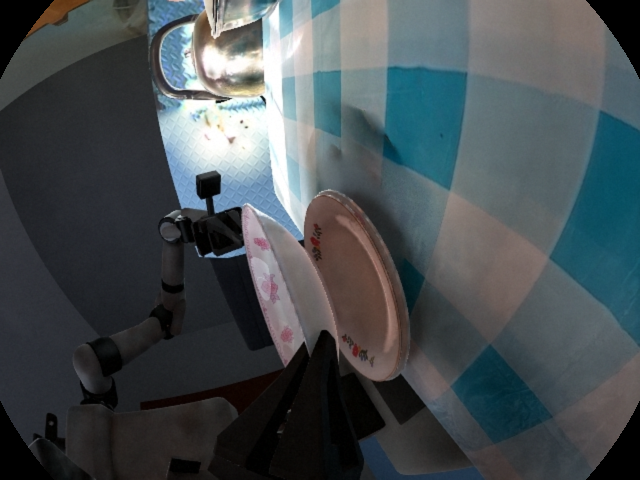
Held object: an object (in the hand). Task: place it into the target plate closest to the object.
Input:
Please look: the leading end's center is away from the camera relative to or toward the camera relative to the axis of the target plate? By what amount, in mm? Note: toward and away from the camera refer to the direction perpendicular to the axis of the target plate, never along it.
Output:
Hard to tell from this view: probably between 5.0 mm toward and 6.0 mm away. I'd look again from closer, or from another side.
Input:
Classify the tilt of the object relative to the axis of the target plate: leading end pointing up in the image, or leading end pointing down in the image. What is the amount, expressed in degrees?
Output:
Up, 1°
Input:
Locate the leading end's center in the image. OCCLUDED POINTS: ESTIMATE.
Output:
(309, 300)
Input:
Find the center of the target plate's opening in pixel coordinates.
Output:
(340, 290)
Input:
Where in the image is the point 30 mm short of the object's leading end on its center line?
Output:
(276, 311)
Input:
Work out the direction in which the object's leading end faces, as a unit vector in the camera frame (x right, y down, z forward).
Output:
[0.89, -0.25, 0.38]
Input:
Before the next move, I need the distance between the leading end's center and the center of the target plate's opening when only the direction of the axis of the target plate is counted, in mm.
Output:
28.1 mm
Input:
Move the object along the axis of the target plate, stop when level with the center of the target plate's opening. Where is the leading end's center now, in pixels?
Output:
(339, 289)
